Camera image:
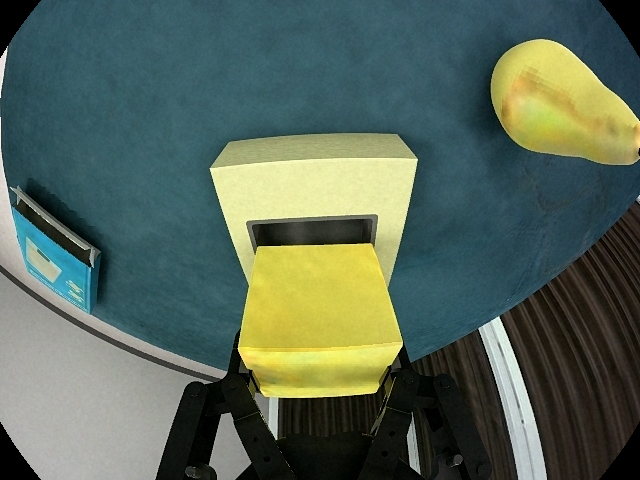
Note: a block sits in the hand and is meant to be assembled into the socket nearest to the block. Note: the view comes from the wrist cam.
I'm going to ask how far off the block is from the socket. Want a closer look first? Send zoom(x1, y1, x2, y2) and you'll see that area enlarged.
zoom(190, 180, 430, 420)
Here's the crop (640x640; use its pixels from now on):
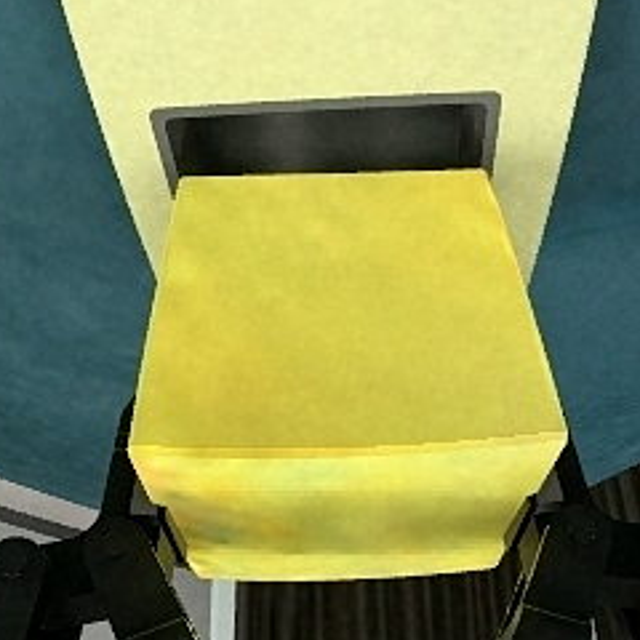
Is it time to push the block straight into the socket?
No. Tilt the block's tail end 4.3° further from the camera, pivoting on its leading end. Turn it 2.2° anticlockwise, as seen from its tail end. Shift the block 0.6 mm to the left and 11.8 mm nearer to the camera. Then guide it straight in.
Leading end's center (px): (336, 272)
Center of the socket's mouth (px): (332, 220)
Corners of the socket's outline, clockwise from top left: (162, 117), (490, 102), (461, 295), (216, 305)
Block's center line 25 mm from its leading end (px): (339, 351)
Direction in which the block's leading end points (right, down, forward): [-0.04, -0.62, 0.78]
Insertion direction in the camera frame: [-0.03, -0.68, 0.73]
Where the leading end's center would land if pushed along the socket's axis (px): (335, 250)
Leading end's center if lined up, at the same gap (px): (333, 243)
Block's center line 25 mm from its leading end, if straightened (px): (338, 355)
